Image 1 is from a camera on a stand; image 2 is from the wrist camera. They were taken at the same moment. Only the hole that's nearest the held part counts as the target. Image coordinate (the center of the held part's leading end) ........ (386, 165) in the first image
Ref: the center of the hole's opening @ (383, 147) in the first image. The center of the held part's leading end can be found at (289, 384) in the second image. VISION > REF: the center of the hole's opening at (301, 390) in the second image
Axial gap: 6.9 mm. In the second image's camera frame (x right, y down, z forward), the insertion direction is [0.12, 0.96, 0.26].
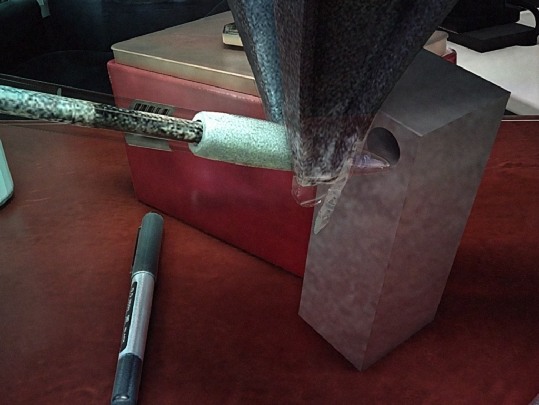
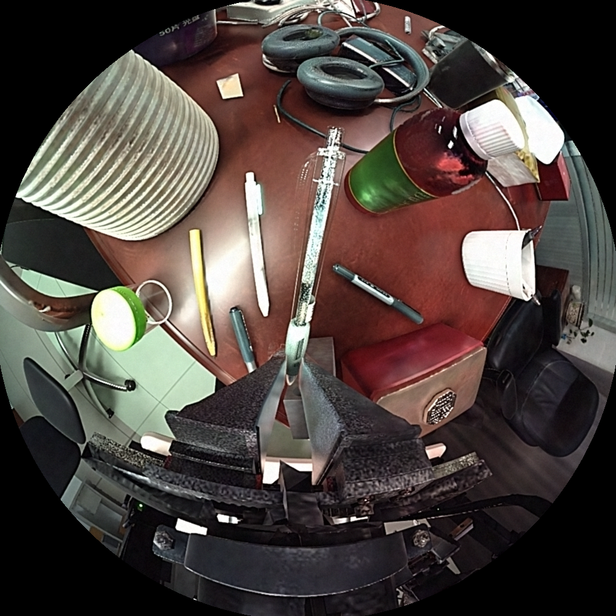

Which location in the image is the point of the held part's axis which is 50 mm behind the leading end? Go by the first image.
(220, 137)

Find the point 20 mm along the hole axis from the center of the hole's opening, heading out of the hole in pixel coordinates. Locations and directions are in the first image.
(332, 172)

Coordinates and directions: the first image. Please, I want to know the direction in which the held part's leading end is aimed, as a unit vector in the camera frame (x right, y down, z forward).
[0.84, 0.10, 0.53]

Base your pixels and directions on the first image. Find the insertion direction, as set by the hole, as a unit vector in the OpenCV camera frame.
[0.76, -0.37, 0.54]

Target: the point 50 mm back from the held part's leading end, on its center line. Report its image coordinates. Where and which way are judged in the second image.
(298, 331)

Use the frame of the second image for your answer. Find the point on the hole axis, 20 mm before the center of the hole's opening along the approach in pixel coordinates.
(297, 366)

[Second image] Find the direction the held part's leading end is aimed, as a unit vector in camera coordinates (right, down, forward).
[-0.16, 0.78, 0.60]

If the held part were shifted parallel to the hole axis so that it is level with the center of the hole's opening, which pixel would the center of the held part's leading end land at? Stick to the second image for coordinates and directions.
(290, 392)

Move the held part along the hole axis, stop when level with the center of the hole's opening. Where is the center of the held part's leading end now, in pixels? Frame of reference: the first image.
(403, 156)

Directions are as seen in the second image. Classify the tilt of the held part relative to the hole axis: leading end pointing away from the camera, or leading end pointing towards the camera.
Away

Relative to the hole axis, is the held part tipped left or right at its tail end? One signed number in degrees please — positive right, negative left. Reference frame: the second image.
12

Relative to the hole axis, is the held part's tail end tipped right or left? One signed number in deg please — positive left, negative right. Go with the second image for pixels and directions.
-12

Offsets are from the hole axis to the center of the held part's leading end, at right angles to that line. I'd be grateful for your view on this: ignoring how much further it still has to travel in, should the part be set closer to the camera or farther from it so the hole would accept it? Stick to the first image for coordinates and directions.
farther

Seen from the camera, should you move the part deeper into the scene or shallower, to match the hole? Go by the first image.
Deeper
